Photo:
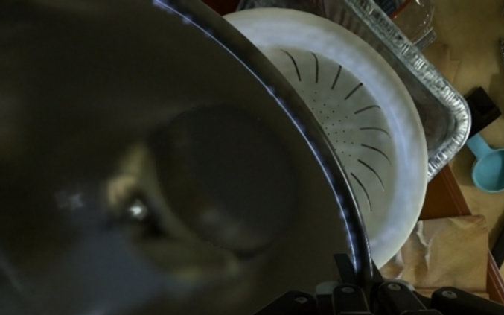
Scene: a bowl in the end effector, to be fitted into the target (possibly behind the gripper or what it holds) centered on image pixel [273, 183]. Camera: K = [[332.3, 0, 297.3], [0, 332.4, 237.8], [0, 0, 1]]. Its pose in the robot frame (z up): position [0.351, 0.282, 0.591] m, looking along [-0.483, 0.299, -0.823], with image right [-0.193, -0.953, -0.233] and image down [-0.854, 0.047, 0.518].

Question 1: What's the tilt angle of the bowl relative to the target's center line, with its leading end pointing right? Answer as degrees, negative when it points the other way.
0.0

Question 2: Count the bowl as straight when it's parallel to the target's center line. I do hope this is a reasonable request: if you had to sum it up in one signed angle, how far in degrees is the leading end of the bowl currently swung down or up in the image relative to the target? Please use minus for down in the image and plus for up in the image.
-3.6°

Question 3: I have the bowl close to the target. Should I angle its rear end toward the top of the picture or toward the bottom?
Bottom

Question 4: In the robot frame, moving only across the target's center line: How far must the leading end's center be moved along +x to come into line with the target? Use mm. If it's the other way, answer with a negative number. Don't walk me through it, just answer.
-15.3

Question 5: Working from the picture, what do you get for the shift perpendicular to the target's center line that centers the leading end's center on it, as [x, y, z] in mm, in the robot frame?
[-15.3, -31.2, 0.0]

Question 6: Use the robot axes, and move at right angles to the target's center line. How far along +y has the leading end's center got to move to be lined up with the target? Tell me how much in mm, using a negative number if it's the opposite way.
-31.2

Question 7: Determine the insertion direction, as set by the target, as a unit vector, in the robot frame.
[0.00, 0.00, -1.00]

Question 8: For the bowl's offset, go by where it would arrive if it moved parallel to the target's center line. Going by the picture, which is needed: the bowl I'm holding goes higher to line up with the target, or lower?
lower

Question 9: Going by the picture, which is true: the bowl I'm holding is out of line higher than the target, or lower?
higher

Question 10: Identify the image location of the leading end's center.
(224, 184)

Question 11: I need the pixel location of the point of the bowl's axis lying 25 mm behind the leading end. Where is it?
(211, 194)

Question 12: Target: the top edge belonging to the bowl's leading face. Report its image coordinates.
(216, 100)

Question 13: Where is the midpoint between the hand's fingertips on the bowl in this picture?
(349, 270)

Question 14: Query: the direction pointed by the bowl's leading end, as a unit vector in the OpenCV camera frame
[0.23, -0.46, 0.85]

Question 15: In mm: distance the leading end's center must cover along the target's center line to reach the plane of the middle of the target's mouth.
31.0 mm

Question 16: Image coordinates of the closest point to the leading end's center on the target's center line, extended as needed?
(262, 197)

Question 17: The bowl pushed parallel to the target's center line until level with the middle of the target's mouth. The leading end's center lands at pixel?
(238, 171)
